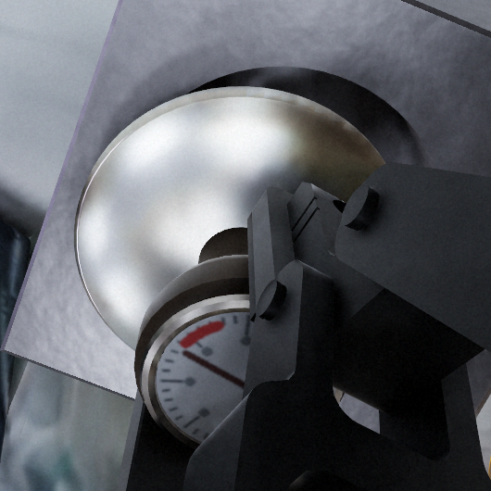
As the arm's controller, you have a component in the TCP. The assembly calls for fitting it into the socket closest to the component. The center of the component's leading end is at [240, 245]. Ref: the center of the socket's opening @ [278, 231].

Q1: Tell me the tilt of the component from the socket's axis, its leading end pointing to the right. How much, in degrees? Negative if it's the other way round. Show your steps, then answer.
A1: Leading end at [240, 245]
30 mm back along its center line: [241, 322]
If it were straight, that would be at [233, 307]
The difference has a component of 8.2 px to the right
At about 5.46 px/mm, that's 8.2 / 5.46 = 1.5 mm
Its back end leans asin(1.5 / 30) = 3° that way, so its leading end points to the left
So: -3
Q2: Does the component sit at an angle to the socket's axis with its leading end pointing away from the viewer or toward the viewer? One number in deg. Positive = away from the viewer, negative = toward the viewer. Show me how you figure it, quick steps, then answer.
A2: Leading end at [240, 245]
30 mm back along its center line: [241, 322]
If it were straight, that would be at [233, 307]
The difference has a component of 15.8 px away from the viewer
At about 4.91 px/mm, that's 15.8 / 4.91 = 3.2 mm
Its back end leans asin(3.2 / 30) = 6° that way, so its leading end points toward the viewer
So: -6
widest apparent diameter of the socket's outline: 330 px
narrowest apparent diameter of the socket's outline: 307 px
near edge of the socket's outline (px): [286, 66]
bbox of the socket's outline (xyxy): [115, 67, 445, 374]
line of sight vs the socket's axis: 21°
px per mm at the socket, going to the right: 4.3
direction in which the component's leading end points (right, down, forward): [0.02, -0.40, 0.91]
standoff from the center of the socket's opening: 9.3 mm
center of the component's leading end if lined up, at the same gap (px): [278, 246]
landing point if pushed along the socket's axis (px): [241, 229]
